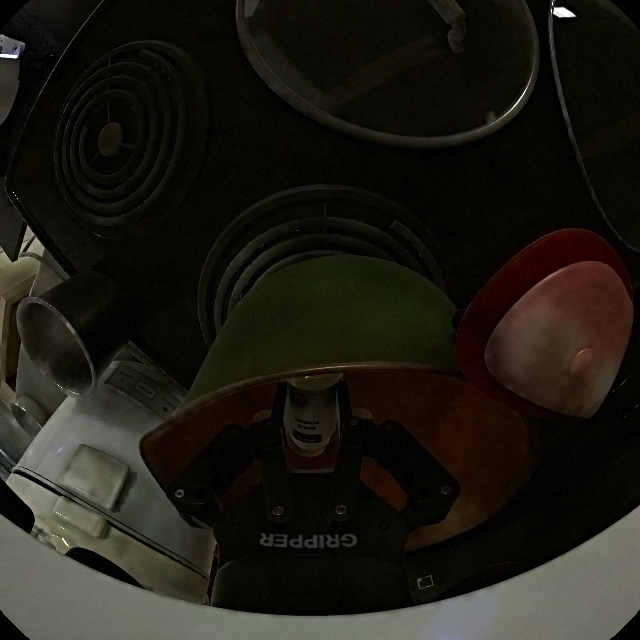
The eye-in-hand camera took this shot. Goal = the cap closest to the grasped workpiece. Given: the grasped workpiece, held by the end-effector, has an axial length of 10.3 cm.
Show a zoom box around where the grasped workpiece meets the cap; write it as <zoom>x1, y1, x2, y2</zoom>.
<zoom>240, 340, 380, 480</zoom>
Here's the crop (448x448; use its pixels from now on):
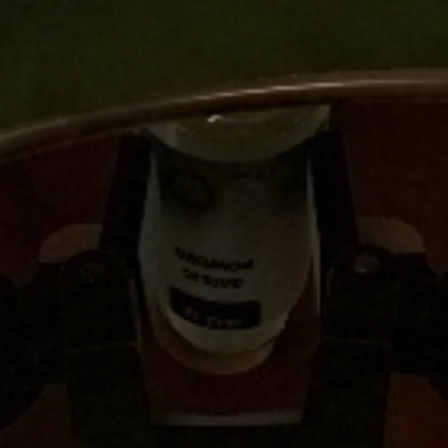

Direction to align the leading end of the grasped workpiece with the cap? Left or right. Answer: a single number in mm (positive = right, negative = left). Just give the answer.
-2

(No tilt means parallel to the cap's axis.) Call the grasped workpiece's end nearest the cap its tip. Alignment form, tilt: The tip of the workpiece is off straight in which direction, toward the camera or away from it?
The tip is off straight by 11.2° away from the camera.

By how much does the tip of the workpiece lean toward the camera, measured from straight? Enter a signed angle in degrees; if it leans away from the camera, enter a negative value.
-11.2°

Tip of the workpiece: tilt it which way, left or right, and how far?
8.0° to the left

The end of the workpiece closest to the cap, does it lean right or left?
It leans right.

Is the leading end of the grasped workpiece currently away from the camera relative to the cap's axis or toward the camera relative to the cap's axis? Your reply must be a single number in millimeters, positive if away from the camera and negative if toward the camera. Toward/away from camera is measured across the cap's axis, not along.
-5

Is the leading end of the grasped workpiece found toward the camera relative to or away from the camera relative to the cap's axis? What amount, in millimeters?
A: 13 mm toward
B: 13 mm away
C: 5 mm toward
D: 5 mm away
C
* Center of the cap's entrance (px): (221, 297)
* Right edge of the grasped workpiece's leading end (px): (288, 312)
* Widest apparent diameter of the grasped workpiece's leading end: 125 px
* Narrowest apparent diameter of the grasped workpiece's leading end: 105 px
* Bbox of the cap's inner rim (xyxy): [156, 248, 286, 351]
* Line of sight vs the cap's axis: 39.9°
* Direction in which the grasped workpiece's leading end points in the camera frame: [-0.03, 0.78, 0.62]
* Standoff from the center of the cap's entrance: 7 mm
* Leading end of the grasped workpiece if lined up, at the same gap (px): (226, 284)
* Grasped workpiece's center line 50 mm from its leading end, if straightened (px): (265, 178)
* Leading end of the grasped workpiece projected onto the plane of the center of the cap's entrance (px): (223, 312)
